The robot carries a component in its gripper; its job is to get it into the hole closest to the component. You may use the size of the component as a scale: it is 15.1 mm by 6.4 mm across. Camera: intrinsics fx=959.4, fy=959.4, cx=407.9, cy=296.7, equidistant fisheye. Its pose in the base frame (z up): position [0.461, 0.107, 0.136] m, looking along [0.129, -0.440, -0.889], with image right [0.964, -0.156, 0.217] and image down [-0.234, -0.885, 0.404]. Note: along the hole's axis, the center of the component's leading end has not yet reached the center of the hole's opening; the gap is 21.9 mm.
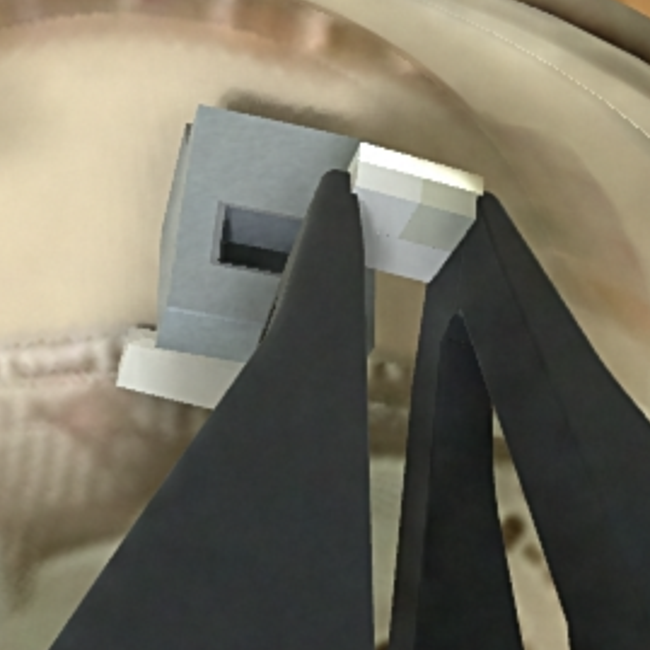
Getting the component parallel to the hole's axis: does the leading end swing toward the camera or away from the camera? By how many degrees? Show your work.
If it were straight, the component would be seen about 39° from end-on
It's seen about 36° from end-on
Its back end leans 39 - 36 = 3° toward the camera, so its leading end points away from the camera
Answer: 3° toward
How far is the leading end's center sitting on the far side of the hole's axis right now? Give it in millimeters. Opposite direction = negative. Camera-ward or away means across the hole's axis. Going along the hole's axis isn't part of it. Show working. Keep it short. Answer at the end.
Leading end at [380, 248], hole at [283, 245]
Gap along the axis ≈ 21.9 mm
Pushed straight in, it lands at [330, 330]
Its miss has a component of 53.8 px toward the camera
Scale that way ≈ 5.62 px/mm
Offset = 53.8 / 5.62 = 9.6 mm
Answer: -9.6
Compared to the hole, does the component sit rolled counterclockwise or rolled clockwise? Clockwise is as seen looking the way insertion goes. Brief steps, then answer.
Across its leading end, its midline runs from [322, 234] to [436, 263]
Matched to the hole, that would run from [322, 237] to [436, 259]
So it's rolled about 4° clockwise
Answer: Clockwise
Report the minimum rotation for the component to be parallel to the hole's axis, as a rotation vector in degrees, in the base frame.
[-2, 2, -1]
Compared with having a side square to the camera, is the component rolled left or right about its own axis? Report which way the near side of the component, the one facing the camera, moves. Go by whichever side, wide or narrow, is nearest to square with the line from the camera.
Right
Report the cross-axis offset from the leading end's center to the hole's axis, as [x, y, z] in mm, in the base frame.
[-3.7, 10.3, -10.7]
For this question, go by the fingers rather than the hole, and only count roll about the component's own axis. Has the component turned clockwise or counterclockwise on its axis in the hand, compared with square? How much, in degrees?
1° clockwise
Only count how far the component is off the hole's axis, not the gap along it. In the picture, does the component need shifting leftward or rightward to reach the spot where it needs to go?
It needs shifting leftward.
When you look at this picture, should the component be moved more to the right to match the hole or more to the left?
left
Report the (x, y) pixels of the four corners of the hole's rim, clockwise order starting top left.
[225, 205], [344, 229], [343, 285], [218, 262]
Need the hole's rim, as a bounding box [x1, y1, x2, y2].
[218, 205, 344, 285]
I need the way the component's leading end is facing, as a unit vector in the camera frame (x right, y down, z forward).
[-0.33, 0.46, 0.82]
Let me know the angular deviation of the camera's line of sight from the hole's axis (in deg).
36
